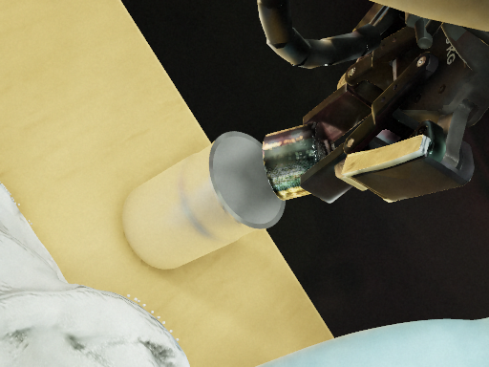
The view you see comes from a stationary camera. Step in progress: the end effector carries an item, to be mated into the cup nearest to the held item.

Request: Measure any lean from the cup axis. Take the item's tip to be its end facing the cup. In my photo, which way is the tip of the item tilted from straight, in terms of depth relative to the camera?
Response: Toward the camera
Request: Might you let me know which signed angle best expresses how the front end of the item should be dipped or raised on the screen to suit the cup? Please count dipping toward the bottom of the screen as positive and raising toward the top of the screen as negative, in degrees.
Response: +12°
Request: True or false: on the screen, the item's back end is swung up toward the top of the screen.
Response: False
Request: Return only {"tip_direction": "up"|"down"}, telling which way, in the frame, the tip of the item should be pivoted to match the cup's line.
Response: {"tip_direction": "down"}
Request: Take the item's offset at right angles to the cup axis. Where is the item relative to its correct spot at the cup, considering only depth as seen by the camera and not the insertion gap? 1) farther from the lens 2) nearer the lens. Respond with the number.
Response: 1
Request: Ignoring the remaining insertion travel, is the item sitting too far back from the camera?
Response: Yes.
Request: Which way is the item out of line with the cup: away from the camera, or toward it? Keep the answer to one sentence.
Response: It is out of line away from the camera.
